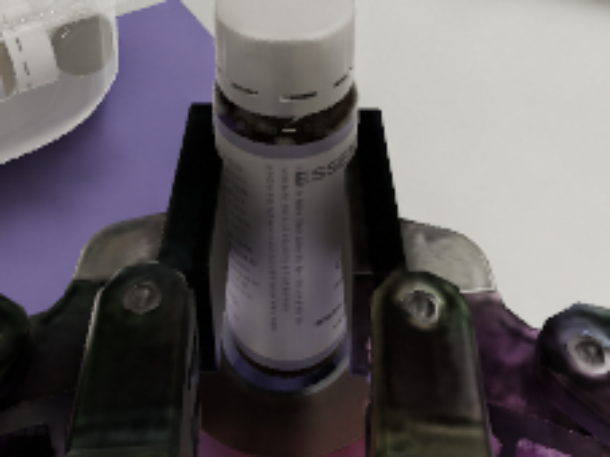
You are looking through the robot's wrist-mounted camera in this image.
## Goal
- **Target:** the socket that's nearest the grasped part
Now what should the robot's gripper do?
Move the grasped part 2 mm away from the camera. Then slide it straight in.
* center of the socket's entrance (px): [286, 324]
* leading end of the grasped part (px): [287, 325]
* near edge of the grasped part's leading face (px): [287, 382]
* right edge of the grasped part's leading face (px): [345, 326]
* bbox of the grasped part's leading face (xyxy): [229, 275, 345, 382]
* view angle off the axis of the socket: 34 deg
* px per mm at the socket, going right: 4.9
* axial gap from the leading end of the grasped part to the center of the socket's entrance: 2 mm
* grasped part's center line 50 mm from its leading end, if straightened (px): [289, 137]
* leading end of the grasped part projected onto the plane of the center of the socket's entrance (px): [287, 332]
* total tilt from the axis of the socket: 1 deg
